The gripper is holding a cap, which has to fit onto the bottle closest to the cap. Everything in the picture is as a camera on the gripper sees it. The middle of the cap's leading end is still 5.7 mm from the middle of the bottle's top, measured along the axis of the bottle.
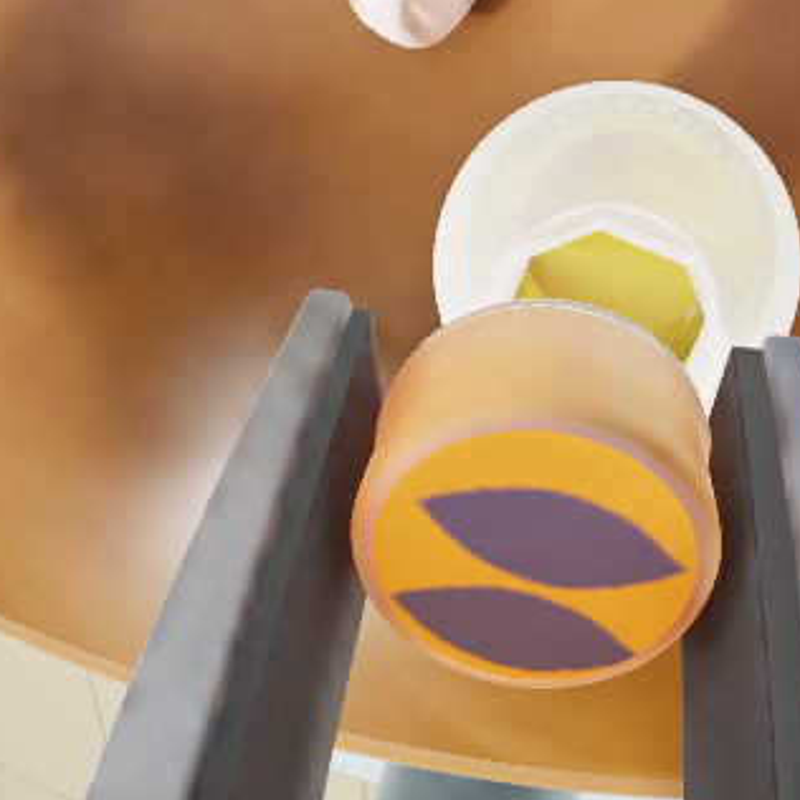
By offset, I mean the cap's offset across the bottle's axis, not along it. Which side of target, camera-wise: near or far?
Far.
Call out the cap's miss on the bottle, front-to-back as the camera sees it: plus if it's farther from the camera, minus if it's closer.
+10.4 mm
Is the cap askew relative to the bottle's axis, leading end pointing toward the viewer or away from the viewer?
toward
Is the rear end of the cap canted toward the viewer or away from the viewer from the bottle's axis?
away
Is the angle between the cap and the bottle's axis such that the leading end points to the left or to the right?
left
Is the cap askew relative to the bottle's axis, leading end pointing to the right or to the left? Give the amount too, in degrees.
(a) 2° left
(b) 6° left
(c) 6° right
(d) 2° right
b
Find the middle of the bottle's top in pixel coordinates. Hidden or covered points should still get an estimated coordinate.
(598, 349)
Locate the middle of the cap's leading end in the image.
(543, 449)
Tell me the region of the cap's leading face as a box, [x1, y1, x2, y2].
[383, 297, 707, 574]
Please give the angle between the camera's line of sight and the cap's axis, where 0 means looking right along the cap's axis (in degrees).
31°
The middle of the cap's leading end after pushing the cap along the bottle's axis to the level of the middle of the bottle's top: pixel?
(550, 430)
